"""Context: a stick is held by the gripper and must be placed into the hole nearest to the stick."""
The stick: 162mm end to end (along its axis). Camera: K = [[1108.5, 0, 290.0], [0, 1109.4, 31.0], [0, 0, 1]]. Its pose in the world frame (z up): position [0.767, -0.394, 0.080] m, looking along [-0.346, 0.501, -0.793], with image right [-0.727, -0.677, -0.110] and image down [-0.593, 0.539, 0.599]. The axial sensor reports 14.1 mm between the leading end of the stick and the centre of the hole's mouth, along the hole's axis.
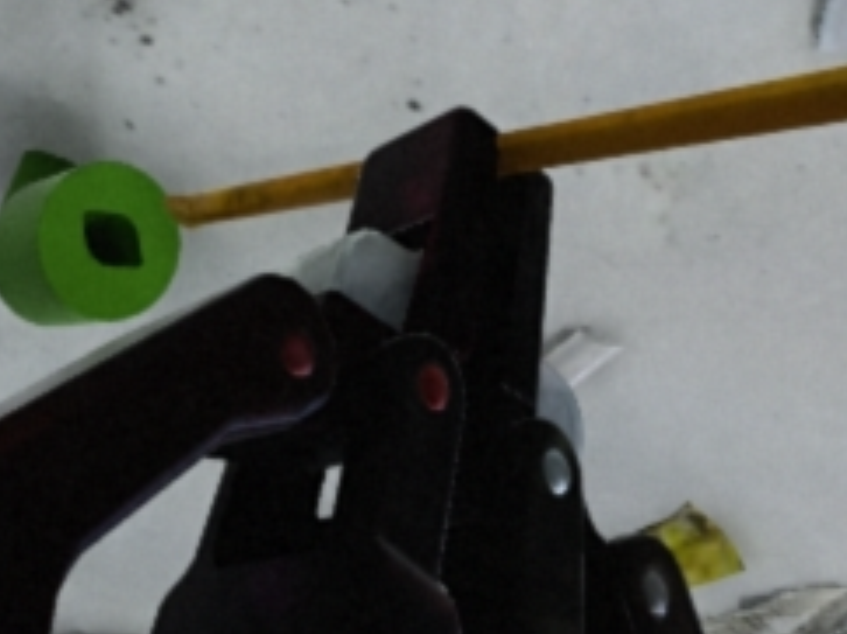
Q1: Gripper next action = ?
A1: Move the stick 2.2 mm toward the bottom of the picture and 8.6 mm nearer to the camera. Then guide it straight in.

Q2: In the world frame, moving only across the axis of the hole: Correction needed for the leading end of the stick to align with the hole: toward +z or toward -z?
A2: +z

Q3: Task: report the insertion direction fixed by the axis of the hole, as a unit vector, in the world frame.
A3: [0.00, 0.91, -0.41]

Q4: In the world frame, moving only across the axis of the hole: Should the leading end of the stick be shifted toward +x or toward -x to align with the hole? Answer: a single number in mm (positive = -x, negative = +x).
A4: -4.7

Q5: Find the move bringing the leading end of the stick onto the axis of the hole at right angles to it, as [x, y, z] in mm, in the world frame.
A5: [4.7, 3.1, 6.9]
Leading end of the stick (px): [178, 212]
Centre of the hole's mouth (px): [112, 239]
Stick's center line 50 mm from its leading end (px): [324, 186]
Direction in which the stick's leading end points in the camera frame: [-0.57, 0.22, 0.80]
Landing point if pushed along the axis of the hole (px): [146, 220]
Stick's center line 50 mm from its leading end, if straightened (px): [326, 177]
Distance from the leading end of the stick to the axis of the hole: 8.9 mm
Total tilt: 1.9 deg
